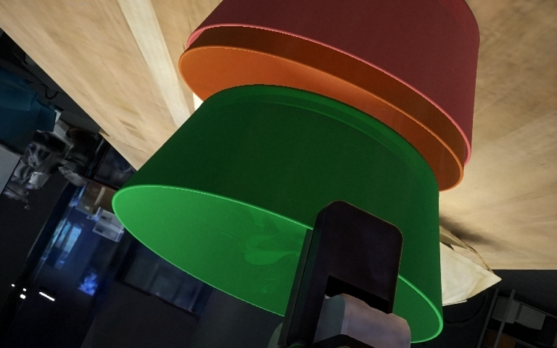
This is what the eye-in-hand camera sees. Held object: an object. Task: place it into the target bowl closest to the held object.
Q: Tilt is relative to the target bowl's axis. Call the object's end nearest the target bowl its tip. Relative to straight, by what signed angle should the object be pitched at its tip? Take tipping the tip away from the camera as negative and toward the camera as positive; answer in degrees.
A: +14°

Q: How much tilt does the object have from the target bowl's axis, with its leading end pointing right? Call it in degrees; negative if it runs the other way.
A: -1

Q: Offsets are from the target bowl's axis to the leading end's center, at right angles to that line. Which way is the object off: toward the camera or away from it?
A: Toward the camera, 5.8 mm.
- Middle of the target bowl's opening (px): (315,128)
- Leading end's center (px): (313,162)
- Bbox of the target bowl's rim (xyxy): [182, 47, 459, 190]
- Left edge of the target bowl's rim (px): (182,72)
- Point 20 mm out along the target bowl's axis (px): (295,173)
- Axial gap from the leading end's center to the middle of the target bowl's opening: 14.6 mm
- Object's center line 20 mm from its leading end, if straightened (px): (293,209)
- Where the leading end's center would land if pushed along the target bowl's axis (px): (328,129)
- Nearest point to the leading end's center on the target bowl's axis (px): (301,161)
